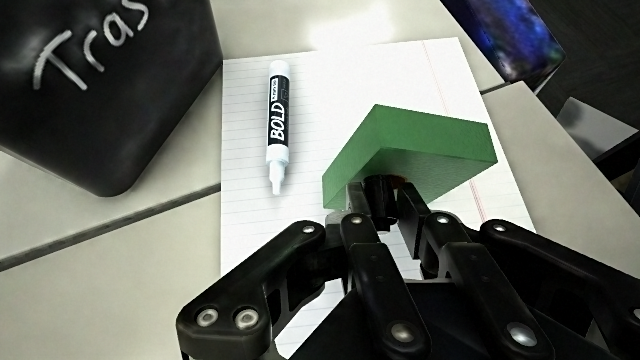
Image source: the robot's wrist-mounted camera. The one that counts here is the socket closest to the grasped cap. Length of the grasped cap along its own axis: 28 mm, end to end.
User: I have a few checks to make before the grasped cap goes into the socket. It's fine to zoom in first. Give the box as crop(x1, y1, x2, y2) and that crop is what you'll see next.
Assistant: crop(320, 140, 460, 280)
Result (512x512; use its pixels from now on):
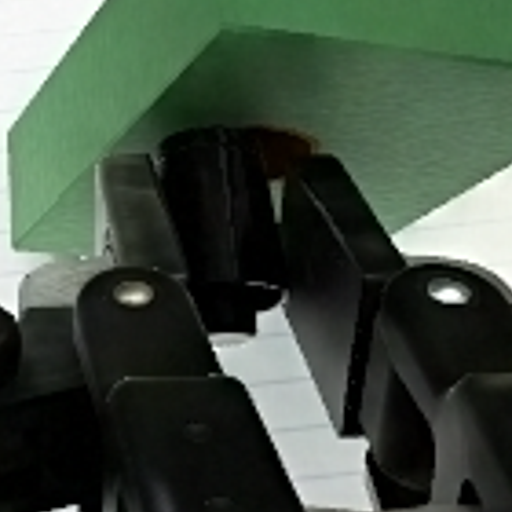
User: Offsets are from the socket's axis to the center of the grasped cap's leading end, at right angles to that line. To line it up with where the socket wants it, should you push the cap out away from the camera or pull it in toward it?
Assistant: Push out
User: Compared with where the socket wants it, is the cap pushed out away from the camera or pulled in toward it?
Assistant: Pulled in
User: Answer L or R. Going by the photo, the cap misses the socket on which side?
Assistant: L
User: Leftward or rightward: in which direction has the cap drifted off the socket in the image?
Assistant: Leftward
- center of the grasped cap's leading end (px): [207, 146]
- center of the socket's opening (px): [237, 159]
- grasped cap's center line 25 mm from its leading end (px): [222, 317]
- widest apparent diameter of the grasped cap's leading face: 107 px
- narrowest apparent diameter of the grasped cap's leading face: 41 px
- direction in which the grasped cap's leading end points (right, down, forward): [-0.01, -0.92, 0.40]
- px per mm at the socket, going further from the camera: 2.6
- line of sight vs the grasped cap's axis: 67°
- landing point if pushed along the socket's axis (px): [205, 132]
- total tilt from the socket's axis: 1°
